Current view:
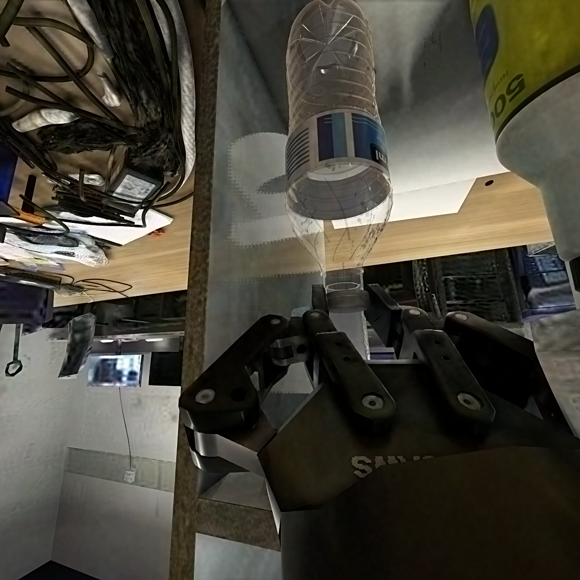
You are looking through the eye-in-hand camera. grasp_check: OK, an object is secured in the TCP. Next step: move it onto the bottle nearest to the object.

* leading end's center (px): (346, 294)
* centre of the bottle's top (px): (342, 286)
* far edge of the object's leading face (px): (346, 298)
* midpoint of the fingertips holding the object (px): (343, 298)
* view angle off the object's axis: 78°
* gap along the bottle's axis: 4.3 mm
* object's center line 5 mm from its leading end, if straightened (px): (346, 302)
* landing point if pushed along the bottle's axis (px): (345, 287)
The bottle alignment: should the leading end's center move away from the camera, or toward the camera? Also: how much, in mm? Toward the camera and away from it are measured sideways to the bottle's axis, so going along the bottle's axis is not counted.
Unclear from this view: somewhere between 10.0 mm toward and 2.0 mm away. A closer look or another angle would help.
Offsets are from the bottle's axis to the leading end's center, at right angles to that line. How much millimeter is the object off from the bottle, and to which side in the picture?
1.7 mm to the right
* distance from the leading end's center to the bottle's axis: 3.4 mm
